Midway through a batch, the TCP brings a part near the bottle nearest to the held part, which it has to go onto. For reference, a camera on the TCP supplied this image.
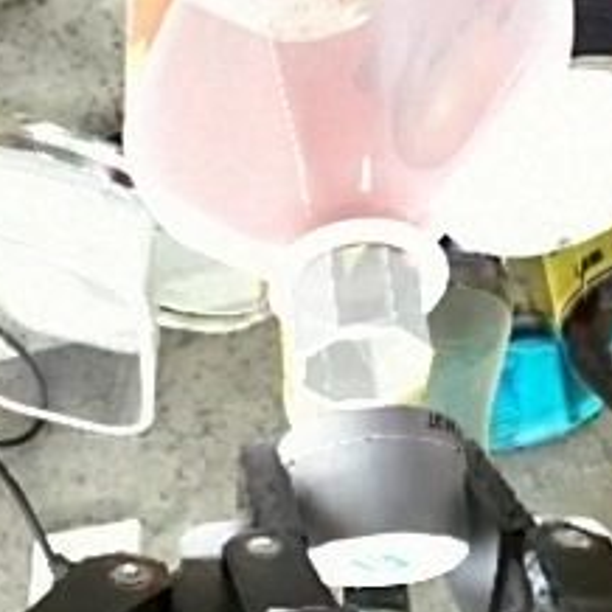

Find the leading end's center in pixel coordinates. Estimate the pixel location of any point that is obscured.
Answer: (369, 442)
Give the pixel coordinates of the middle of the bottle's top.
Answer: (360, 370)
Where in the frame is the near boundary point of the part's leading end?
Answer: (364, 404)
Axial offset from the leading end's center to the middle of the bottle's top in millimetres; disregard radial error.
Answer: 15.0 mm
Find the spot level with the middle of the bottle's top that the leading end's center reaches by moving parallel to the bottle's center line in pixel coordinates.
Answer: (360, 371)
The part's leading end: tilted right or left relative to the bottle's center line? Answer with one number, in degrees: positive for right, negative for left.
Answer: 1
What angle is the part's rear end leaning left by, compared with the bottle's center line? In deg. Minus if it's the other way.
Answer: 1
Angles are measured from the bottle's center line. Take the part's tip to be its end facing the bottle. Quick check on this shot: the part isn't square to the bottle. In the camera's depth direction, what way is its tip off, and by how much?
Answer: Toward the camera, 8°
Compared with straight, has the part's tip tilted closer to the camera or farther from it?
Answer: Closer to the camera.
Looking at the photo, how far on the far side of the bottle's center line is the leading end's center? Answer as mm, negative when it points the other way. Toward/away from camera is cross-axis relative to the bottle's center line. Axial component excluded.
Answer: 0.4
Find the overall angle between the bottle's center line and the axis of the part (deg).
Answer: 8
